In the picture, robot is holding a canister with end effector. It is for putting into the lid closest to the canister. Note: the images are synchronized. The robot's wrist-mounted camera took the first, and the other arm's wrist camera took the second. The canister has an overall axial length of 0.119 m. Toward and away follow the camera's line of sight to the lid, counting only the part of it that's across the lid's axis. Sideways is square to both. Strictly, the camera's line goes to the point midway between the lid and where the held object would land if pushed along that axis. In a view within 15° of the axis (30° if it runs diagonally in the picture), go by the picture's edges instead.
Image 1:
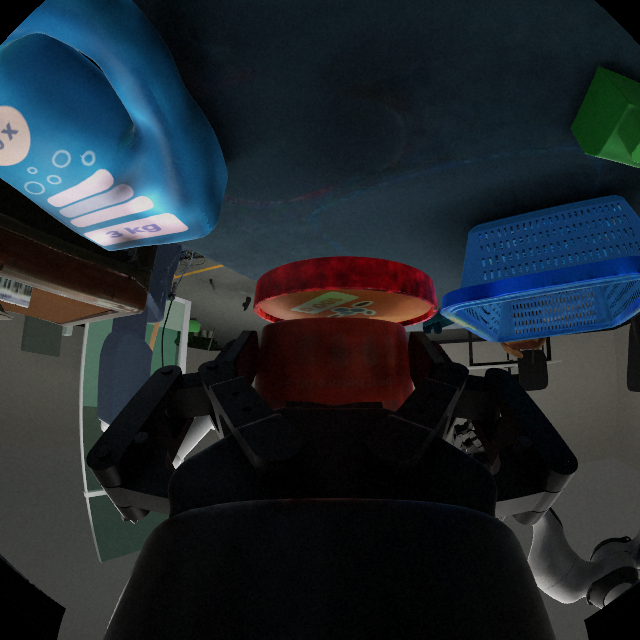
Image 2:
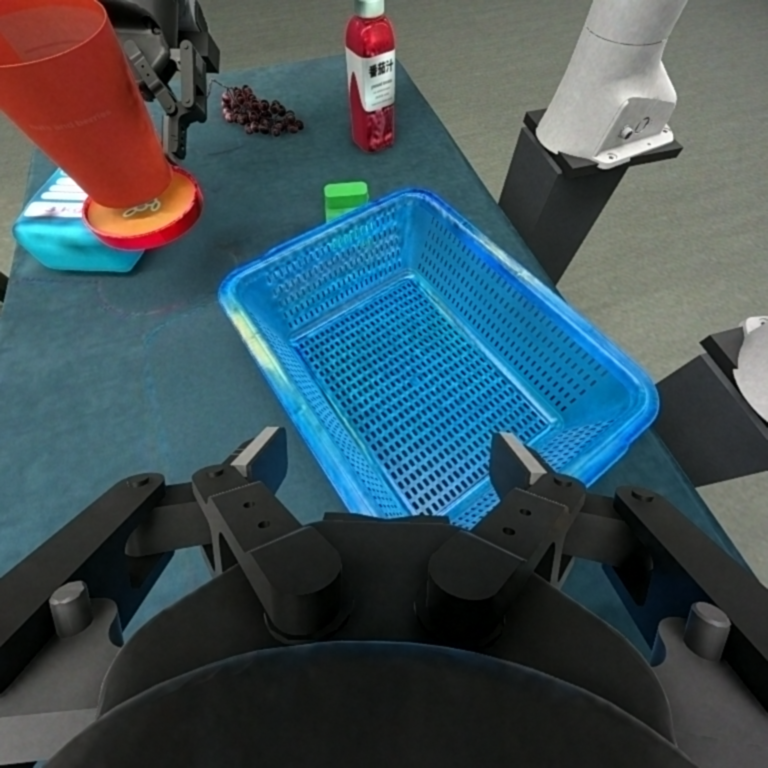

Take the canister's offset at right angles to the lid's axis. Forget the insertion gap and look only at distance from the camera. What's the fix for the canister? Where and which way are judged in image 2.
Move it toward the camera.
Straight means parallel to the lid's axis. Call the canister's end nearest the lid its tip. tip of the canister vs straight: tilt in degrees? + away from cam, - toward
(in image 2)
+2°
